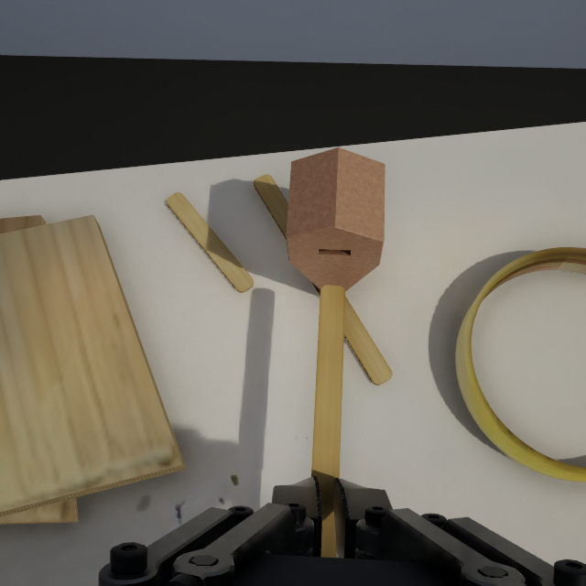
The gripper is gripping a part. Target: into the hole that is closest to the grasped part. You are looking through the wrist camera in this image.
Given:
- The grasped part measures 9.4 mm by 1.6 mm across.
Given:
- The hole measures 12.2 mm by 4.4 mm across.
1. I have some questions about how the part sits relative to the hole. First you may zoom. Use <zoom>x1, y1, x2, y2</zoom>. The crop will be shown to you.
<zoom>250, 210, 400, 360</zoom>
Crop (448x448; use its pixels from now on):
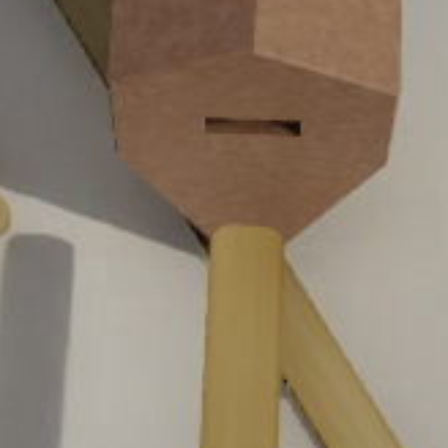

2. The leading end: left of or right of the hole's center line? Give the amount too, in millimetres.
0.0 mm

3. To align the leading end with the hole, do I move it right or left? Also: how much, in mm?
0.0 mm

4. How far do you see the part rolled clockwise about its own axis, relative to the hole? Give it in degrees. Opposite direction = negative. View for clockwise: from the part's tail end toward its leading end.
2.0

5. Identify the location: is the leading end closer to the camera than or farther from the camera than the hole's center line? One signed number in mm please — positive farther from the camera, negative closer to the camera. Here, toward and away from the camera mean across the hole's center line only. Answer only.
5.3

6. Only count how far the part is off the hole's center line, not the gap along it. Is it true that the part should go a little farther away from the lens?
No
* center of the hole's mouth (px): (252, 127)
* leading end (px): (247, 228)
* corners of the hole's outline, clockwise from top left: (203, 117), (301, 121), (300, 136), (203, 133)
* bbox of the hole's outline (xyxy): [203, 117, 301, 136]
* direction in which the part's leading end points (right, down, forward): [0.06, -0.93, 0.37]
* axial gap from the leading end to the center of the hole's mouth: 11.5 mm
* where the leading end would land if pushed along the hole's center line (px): (251, 144)
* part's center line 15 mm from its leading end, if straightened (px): (243, 340)
